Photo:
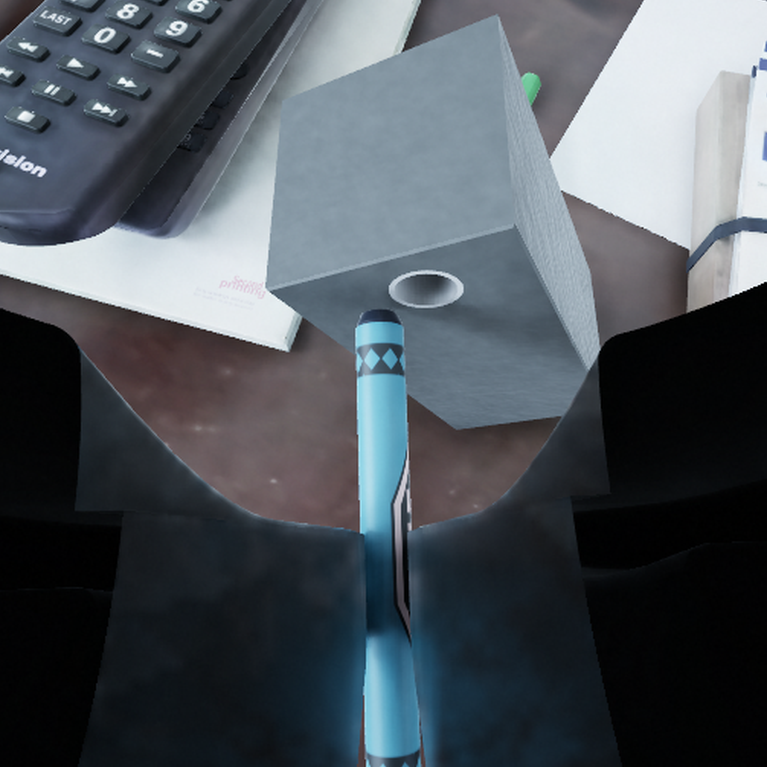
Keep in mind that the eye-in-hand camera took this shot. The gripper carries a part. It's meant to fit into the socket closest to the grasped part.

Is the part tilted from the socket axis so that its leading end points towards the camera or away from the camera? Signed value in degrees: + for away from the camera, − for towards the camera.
-9
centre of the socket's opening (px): (426, 290)
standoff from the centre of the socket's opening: 3.9 mm
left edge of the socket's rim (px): (394, 290)
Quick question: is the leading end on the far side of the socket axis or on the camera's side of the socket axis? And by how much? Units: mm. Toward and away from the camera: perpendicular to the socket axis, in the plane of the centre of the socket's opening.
far side, 0.3 mm
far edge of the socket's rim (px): (425, 305)
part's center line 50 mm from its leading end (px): (389, 627)
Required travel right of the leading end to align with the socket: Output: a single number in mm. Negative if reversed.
8.0
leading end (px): (379, 311)
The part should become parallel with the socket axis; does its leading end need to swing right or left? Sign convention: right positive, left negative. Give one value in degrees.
2
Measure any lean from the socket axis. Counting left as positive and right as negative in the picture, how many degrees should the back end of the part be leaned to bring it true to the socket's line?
2°
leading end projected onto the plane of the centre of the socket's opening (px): (379, 291)
